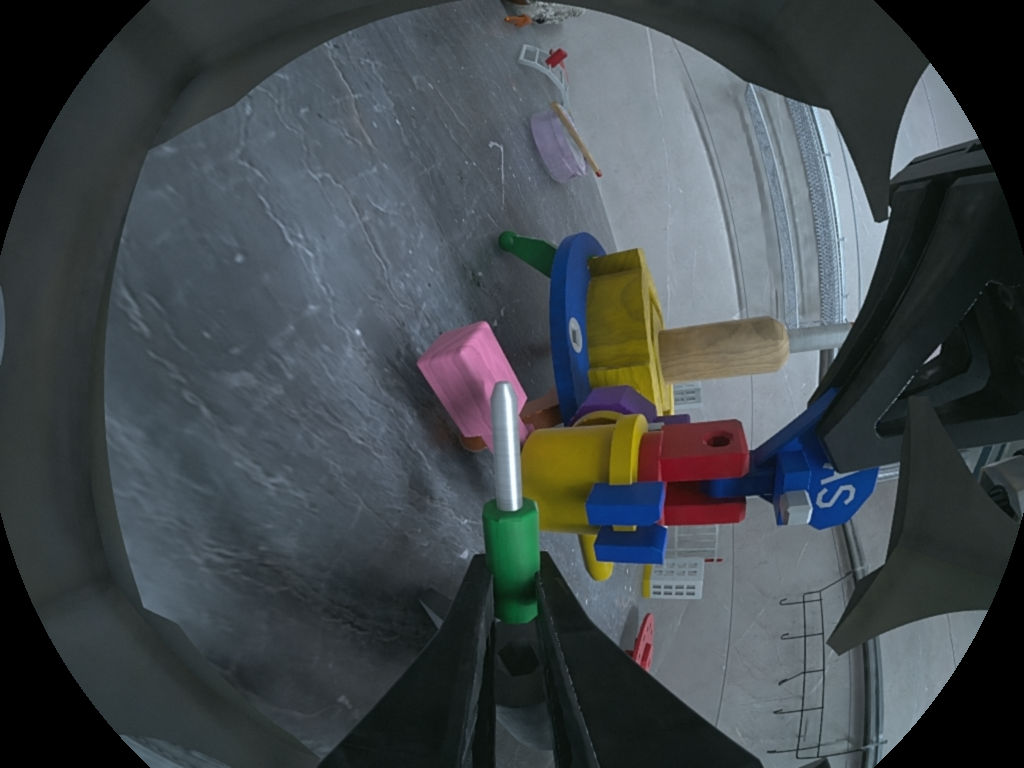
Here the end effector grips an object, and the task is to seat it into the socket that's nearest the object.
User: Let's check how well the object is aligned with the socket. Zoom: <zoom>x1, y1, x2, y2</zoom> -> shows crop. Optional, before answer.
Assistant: <zoom>380, 420, 660, 700</zoom>
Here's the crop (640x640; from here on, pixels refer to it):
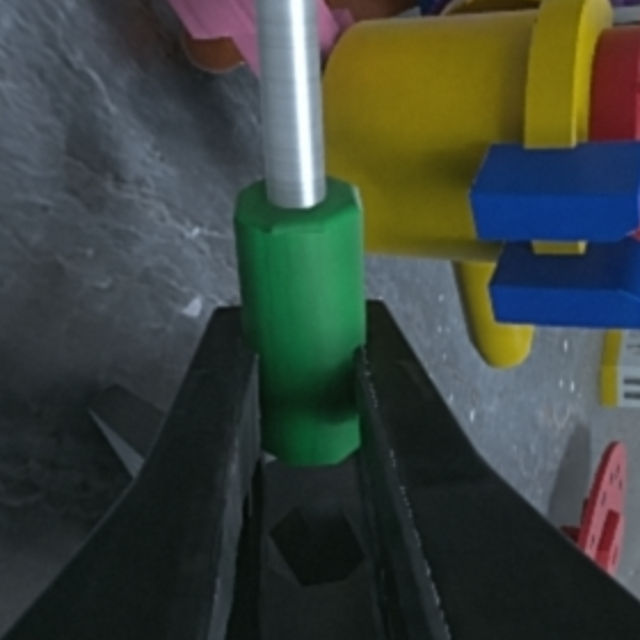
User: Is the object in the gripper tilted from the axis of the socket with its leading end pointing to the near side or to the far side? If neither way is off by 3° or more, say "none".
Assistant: Near side
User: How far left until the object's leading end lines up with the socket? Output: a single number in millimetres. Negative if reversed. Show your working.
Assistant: Leading end at [310, 434], socket at [319, 541]
Gap along the axis ≈ 27.8 mm
Pushed straight in, it lands at [361, 543]
Its miss has a component of 36.9 px right
Scale that way ≈ 6.99 px/mm
Offset = 36.9 / 6.99 = 5.3 mm
Final answer: 5.3
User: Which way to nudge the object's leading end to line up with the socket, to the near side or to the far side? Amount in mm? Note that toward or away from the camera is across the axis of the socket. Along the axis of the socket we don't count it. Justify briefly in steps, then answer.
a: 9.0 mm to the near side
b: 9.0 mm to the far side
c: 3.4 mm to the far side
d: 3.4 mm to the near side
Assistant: Leading end at [310, 434], socket at [319, 541]
Gap along the axis ≈ 27.8 mm
Pushed straight in, it lands at [361, 543]
Its miss has a component of 18.7 px to the near side
Scale that way ≈ 5.43 px/mm
Offset = 18.7 / 5.43 = 3.4 mm
Final answer: c
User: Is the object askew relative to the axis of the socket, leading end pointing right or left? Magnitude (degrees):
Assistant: Left, 14°
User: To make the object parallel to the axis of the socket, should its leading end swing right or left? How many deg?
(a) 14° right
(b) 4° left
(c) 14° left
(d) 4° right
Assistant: a
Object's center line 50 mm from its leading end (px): [288, 45]
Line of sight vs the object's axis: 47°
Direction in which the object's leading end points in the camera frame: [0.05, 0.99, 0.13]
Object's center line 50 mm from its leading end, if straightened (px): [168, 87]
